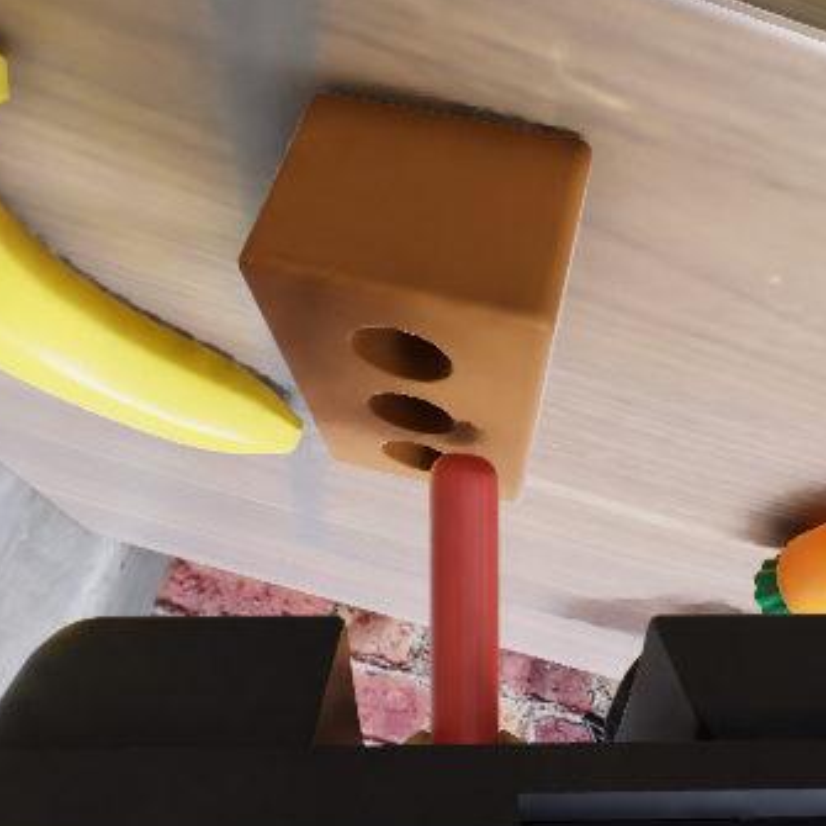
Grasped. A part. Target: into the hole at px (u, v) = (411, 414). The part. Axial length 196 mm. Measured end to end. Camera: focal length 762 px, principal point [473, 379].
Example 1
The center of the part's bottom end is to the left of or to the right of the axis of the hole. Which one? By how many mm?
13.6 mm right

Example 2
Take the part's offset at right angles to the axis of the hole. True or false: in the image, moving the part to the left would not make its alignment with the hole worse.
True

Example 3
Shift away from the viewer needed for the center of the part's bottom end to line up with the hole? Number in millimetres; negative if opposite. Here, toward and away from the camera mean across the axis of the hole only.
-1.8

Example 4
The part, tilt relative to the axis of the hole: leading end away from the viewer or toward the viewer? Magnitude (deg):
4° toward

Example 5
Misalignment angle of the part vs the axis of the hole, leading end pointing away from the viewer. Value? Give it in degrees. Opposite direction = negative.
-4

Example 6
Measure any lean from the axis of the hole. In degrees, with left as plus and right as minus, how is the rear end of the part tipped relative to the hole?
-10°

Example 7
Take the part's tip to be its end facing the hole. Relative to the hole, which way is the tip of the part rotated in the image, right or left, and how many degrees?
Left, 10 degrees
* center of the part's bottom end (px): [463, 455]
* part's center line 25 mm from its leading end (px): [455, 571]
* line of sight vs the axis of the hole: 68°
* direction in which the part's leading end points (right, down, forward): [0.07, -0.94, 0.35]
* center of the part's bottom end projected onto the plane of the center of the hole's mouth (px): [469, 433]
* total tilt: 11°
